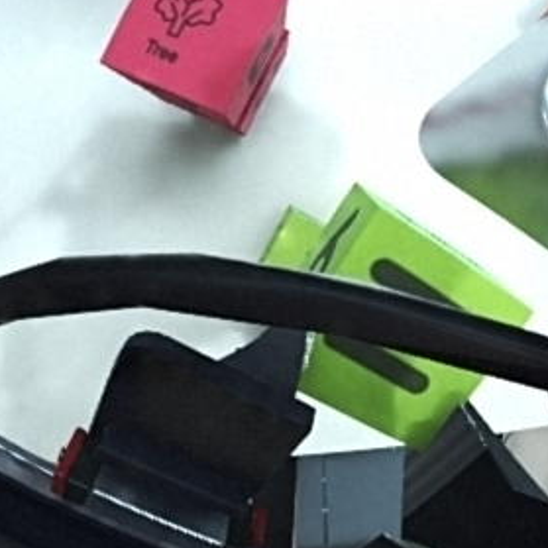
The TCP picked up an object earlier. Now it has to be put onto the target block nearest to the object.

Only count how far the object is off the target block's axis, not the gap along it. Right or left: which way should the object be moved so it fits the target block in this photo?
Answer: left

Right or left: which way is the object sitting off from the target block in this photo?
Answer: right

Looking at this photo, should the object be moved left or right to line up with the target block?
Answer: It should be moved left.

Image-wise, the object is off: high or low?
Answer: High

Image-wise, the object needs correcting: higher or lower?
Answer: Lower

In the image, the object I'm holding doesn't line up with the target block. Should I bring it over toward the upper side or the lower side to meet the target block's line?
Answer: lower
